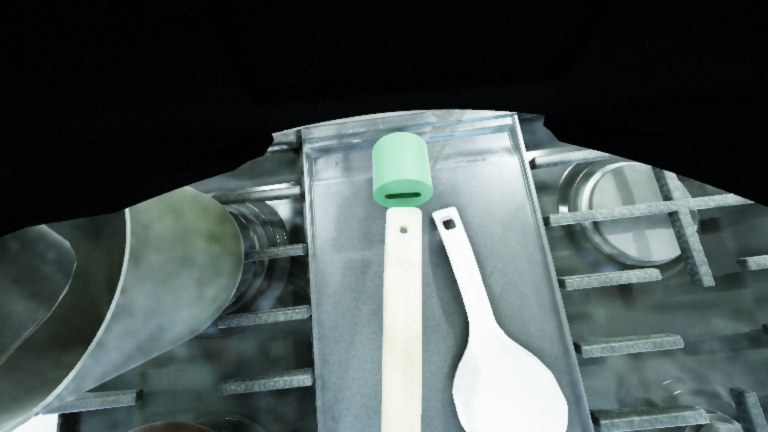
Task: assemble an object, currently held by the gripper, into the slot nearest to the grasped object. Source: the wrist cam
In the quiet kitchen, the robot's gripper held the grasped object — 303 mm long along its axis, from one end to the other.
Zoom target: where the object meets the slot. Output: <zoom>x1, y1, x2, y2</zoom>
<zoom>260, 160, 460, 360</zoom>
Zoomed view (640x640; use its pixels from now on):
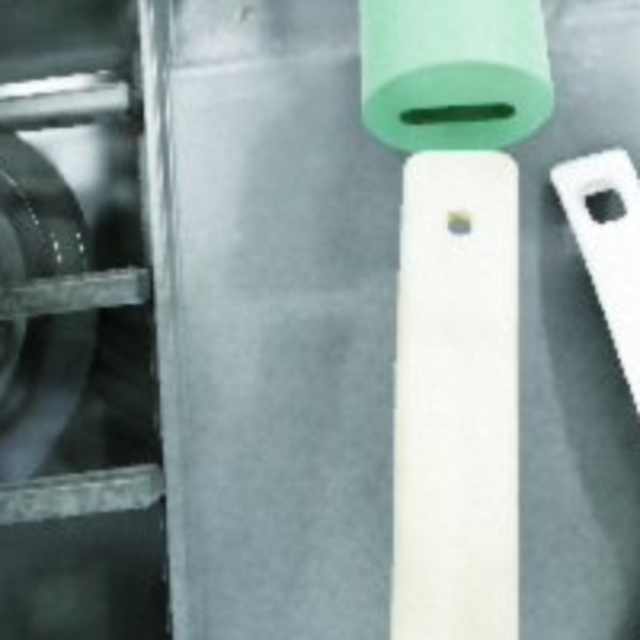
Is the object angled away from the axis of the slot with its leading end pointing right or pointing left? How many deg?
right, 4 degrees
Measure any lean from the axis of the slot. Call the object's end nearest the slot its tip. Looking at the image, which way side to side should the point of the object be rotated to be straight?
Left
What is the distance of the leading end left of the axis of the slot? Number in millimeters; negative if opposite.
0.0
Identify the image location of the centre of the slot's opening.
(457, 114)
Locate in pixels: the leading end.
(460, 155)
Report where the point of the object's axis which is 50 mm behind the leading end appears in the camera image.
(459, 371)
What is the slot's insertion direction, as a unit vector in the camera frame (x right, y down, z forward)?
[-0.04, -0.91, 0.42]
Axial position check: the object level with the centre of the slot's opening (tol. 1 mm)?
no
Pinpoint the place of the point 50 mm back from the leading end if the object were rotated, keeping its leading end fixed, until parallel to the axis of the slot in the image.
(477, 370)
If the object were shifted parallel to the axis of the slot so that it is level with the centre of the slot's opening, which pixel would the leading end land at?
(457, 113)
